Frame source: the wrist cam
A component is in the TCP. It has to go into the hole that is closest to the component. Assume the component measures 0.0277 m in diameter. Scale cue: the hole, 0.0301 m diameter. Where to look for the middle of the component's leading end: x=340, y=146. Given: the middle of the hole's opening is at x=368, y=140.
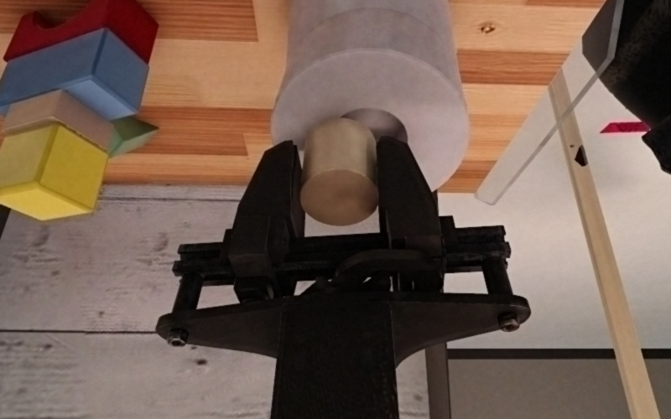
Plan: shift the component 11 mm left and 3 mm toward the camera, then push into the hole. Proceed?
No. That move goes the wrong way. Swing the component's back end 3.8° left, pivoting on its leading end. Shift the component 11 mm right and 3 mm toward the camera. Then slide it straight in.
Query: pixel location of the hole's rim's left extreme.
x=330, y=136
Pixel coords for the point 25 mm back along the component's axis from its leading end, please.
x=339, y=190
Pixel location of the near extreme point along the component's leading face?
x=342, y=117
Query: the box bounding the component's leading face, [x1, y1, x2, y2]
[305, 117, 376, 173]
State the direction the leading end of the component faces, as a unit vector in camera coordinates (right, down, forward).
[0.00, -0.67, 0.74]
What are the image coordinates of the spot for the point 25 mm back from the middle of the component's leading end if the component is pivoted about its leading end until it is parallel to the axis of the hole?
x=335, y=190
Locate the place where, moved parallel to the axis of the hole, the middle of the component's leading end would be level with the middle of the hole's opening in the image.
x=340, y=144
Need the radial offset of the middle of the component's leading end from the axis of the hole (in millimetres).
11 mm
